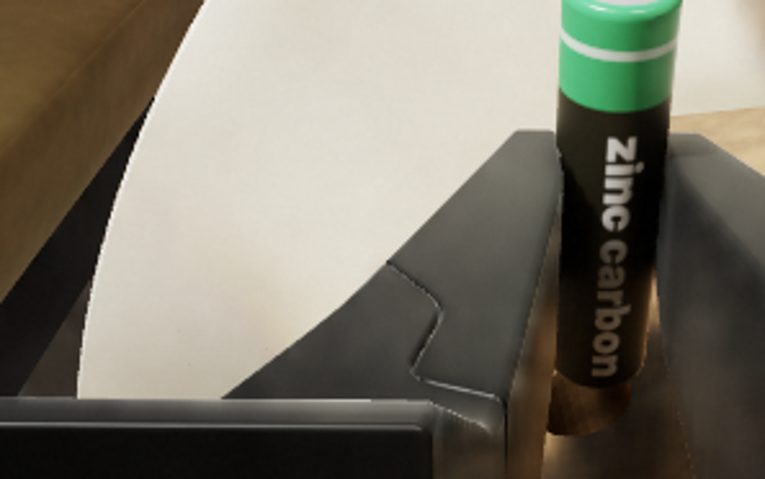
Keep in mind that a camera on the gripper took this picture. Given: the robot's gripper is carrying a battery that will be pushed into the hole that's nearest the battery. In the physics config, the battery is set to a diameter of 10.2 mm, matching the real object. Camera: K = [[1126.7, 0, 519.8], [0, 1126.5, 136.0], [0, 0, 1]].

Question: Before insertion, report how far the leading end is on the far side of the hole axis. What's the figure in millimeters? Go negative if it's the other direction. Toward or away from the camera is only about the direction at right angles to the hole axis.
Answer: 1.3
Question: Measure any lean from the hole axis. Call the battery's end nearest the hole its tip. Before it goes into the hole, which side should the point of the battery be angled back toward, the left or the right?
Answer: It should be angled back toward the right.
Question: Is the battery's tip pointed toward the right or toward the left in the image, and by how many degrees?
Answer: Toward the left, 13°
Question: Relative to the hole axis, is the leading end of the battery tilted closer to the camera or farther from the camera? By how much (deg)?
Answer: farther, 9°
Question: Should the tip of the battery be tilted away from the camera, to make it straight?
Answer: No
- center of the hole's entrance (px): (580, 399)
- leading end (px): (595, 363)
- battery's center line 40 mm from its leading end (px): (619, 27)
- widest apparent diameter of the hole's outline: 105 px
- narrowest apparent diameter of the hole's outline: 68 px
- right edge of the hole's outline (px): (631, 386)
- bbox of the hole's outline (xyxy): [529, 364, 632, 436]
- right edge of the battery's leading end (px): (641, 359)
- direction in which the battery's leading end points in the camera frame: [-0.02, 0.83, 0.55]
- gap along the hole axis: 3.0 mm
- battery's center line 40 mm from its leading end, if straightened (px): (506, 16)
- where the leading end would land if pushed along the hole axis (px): (600, 385)
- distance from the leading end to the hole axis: 2.8 mm
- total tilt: 16°
